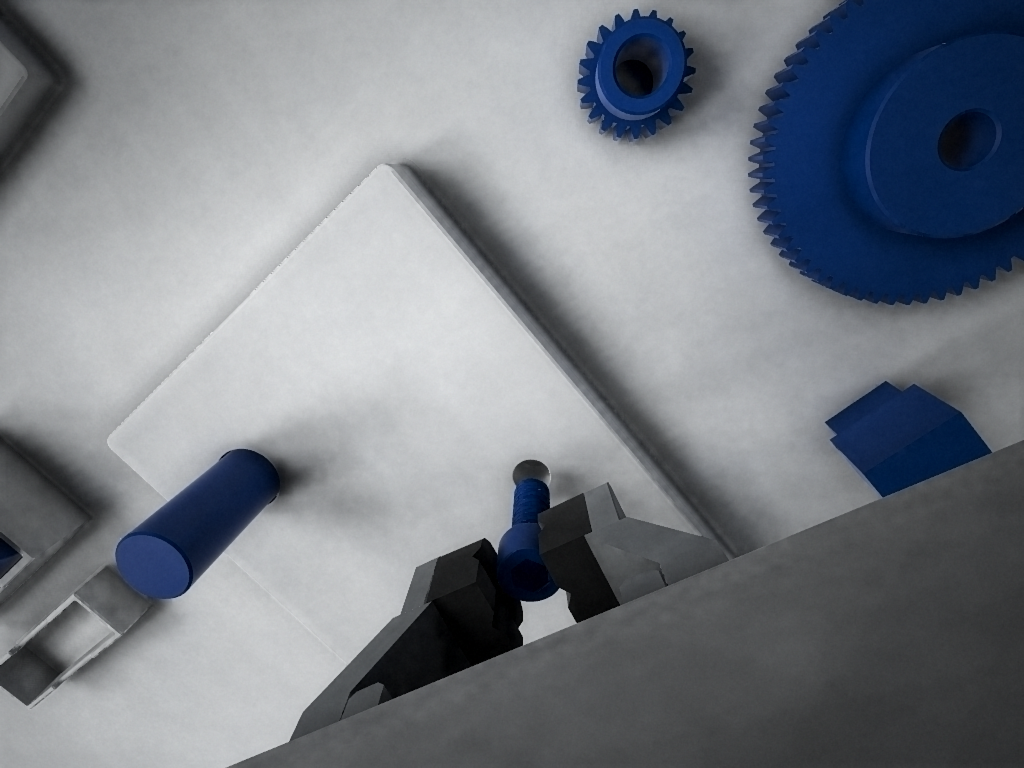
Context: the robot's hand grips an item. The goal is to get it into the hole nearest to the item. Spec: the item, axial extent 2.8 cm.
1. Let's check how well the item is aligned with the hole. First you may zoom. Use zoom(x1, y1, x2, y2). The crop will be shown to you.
zoom(450, 410, 610, 570)
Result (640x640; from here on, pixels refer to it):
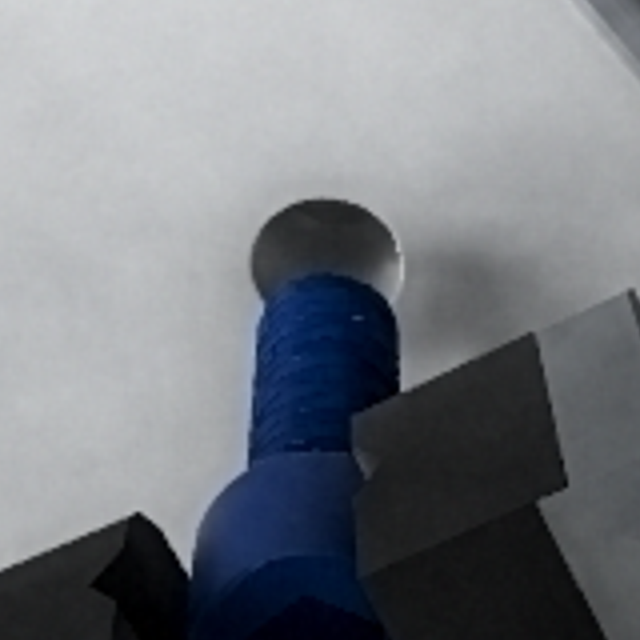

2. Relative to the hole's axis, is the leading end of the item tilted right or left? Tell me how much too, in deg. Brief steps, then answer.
Leading end at [328, 328]
20 mm back along its center line: [322, 550]
If it were straight, that would be at [302, 536]
The difference has a component of 22.0 px right
At about 20.25 px/mm, that's 22.0 / 20.25 = 1.1 mm
Its rear end leans asin(1.1 / 20) = 3° that way, so its leading end points left
Answer: Left, 3°

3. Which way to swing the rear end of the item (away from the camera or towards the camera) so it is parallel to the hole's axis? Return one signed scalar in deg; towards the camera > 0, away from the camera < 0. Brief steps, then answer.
If it were straight, the item would be seen about 31° from end-on
It's seen about 33° from end-on
Its rear end leans 33 - 31 = 2° away from the camera, so its leading end points towards the camera
Answer: +2

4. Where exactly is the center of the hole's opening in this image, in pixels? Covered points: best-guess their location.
[326, 267]

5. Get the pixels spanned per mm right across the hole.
16.6

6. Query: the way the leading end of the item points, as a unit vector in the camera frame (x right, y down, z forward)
[0.05, -0.38, 0.93]

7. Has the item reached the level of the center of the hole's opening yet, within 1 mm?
No

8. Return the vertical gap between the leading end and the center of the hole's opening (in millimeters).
7.0 mm

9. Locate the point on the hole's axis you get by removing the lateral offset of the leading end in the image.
[318, 327]

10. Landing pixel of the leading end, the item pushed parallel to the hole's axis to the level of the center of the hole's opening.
[335, 268]
